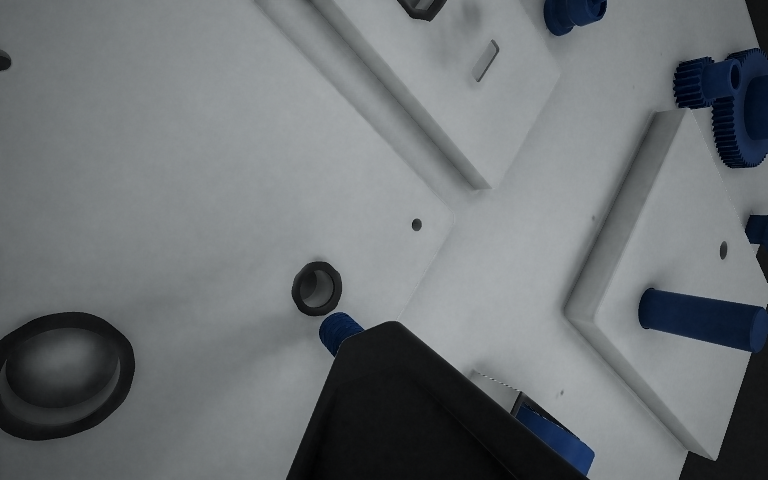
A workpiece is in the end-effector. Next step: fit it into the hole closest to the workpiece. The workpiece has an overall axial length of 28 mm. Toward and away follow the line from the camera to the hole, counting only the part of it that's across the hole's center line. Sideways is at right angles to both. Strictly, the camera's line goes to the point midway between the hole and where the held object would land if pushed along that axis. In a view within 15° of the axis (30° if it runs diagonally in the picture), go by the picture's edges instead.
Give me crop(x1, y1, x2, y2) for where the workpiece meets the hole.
crop(240, 270, 390, 420)
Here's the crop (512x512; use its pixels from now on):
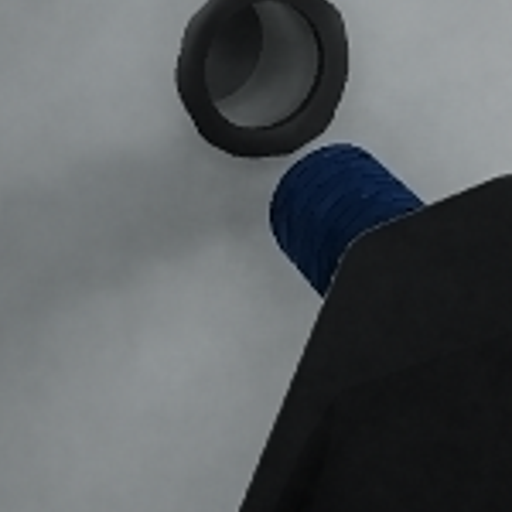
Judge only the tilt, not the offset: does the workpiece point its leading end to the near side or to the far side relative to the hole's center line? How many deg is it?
far side, 2 degrees
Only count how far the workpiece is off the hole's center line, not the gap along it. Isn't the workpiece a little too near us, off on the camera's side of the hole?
No
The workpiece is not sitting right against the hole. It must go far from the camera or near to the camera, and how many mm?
Near to the camera, by 4 mm.
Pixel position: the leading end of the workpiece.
(327,202)
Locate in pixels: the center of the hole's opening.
(266,65)
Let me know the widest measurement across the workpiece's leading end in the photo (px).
130 px
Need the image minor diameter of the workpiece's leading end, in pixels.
109 px
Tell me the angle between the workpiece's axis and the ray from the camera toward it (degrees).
30 degrees
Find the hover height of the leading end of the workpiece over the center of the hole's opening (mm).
8 mm
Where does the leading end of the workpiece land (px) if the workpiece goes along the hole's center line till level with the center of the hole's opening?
(273,175)
